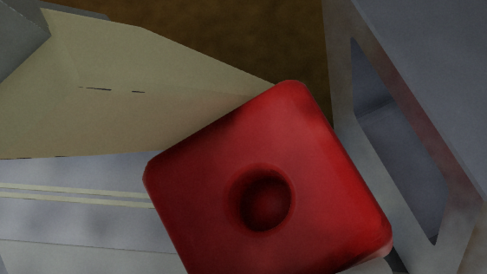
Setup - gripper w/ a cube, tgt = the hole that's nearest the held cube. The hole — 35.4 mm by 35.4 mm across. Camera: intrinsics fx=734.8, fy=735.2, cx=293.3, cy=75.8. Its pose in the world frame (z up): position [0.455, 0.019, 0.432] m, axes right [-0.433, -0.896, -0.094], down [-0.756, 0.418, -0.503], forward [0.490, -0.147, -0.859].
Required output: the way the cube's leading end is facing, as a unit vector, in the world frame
[0.03, -0.99, 0.14]

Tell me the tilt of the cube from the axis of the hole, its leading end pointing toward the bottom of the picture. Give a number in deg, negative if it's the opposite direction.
-5

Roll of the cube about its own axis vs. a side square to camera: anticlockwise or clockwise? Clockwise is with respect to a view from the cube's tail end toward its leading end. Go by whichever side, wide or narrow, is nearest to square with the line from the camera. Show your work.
Across its leading end, its midline runs from (308, 94) to (397, 241)
Square to the camera, that would run from (307, 91) to (397, 241)
So it's rolled about 10° anticlockwise
Answer: Anticlockwise

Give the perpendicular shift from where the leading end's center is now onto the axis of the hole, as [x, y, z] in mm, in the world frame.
[0.0, 0.0, -0.5]

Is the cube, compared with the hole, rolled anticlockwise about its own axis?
No

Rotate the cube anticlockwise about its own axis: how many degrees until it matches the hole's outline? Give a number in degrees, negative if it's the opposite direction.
10

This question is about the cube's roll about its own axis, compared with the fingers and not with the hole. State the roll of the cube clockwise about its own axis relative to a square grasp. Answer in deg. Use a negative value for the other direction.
-1

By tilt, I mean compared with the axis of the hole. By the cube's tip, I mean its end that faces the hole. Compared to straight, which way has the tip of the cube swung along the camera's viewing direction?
Toward the camera

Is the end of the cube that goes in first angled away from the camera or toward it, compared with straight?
toward

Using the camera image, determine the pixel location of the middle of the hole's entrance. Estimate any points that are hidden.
(394, 145)

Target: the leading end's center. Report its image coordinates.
(351, 165)

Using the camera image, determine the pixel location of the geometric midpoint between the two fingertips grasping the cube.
(309, 196)

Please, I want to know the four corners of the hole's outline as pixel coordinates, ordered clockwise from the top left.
(349, 30), (450, 187), (434, 249), (353, 115)

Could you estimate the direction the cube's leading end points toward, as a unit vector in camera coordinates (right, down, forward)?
[0.86, -0.51, 0.04]

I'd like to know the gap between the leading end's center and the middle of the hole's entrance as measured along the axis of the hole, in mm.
9.6

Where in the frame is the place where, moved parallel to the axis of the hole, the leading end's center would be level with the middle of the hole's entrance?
(394, 144)

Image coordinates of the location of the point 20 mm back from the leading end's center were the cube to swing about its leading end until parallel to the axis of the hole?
(259, 210)

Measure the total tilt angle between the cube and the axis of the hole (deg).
9
